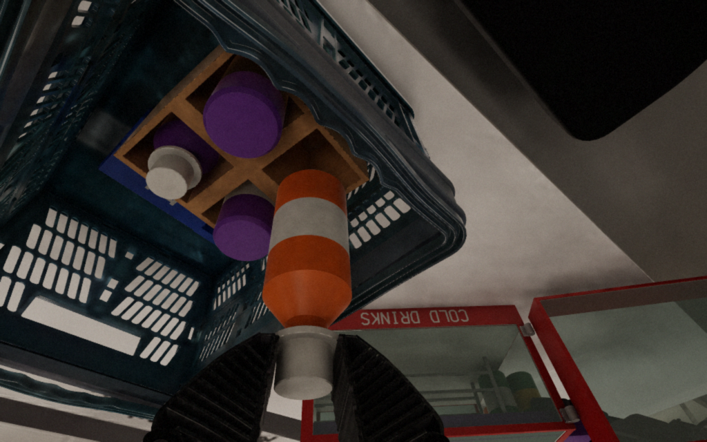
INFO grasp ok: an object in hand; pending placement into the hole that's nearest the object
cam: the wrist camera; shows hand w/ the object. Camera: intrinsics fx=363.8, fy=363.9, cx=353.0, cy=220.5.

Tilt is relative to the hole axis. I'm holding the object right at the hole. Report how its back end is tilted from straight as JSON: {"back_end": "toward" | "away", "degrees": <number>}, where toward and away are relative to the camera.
{"back_end": "away", "degrees": 5.3}
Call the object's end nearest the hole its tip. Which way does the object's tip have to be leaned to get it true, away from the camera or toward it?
Away
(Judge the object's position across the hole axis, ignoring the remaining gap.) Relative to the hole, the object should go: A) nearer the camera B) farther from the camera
B
